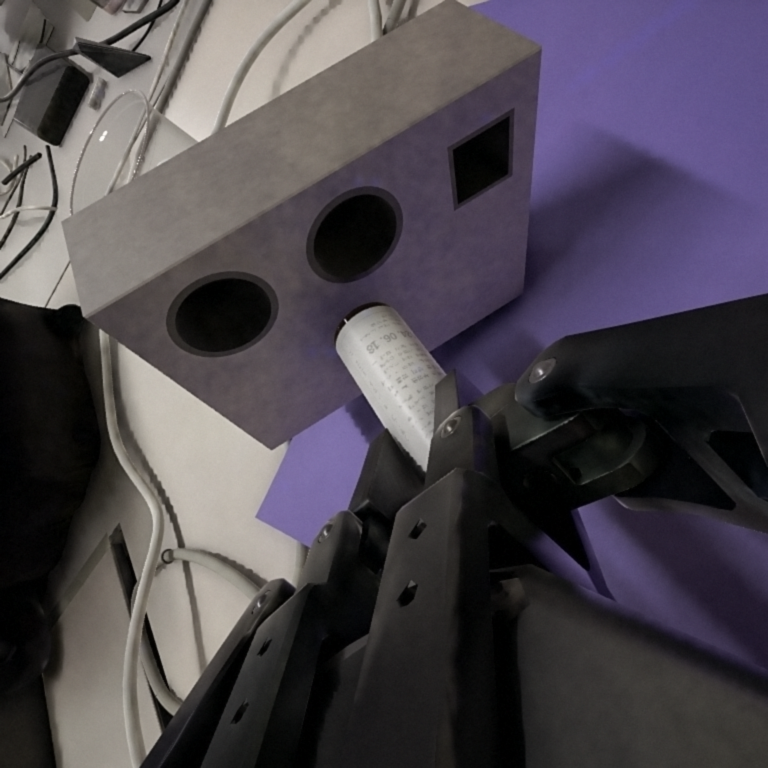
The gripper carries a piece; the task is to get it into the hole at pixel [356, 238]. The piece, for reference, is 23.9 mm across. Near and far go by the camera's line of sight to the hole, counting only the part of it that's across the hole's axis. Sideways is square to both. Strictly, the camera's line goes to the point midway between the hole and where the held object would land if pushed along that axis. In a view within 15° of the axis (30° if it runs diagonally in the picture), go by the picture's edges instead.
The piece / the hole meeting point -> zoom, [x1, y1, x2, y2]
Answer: [140, 140, 490, 490]
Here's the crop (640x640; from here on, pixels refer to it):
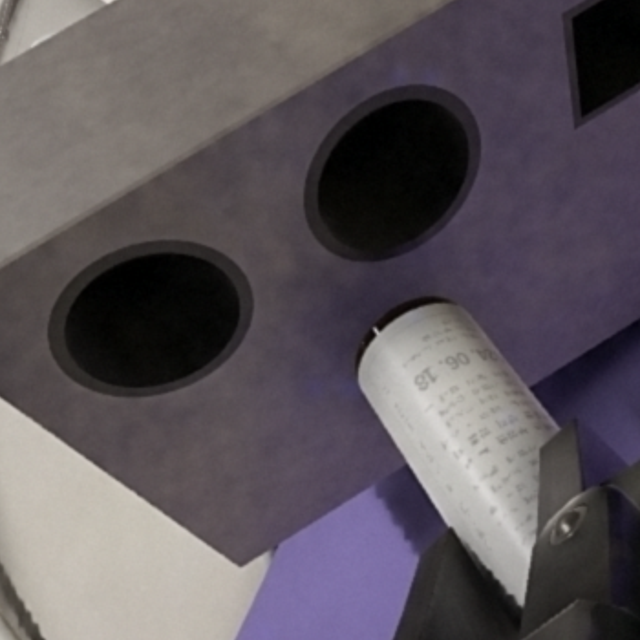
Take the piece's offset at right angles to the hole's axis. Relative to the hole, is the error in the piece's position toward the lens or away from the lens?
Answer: Away from the lens
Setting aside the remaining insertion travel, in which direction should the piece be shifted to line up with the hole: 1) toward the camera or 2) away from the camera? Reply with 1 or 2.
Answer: 1
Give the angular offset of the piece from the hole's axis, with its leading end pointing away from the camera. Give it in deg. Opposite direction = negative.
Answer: 1
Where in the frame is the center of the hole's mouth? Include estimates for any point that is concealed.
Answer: [395, 180]
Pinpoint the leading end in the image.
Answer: [408, 342]
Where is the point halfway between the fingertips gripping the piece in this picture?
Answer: [543, 526]
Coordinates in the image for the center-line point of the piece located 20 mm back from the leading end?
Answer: [461, 417]
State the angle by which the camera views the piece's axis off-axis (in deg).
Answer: 52
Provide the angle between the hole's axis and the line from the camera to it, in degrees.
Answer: 44
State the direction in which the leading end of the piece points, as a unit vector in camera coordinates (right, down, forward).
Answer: [-0.48, -0.71, 0.51]
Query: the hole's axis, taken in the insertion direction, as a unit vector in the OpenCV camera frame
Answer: [-0.48, -0.72, 0.49]
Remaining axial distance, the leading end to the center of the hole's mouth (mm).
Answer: 12.2 mm
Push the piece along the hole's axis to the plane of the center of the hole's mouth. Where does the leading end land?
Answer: [379, 300]
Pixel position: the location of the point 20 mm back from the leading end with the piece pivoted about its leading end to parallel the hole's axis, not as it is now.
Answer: [462, 419]
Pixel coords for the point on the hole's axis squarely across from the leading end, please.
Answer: [430, 223]
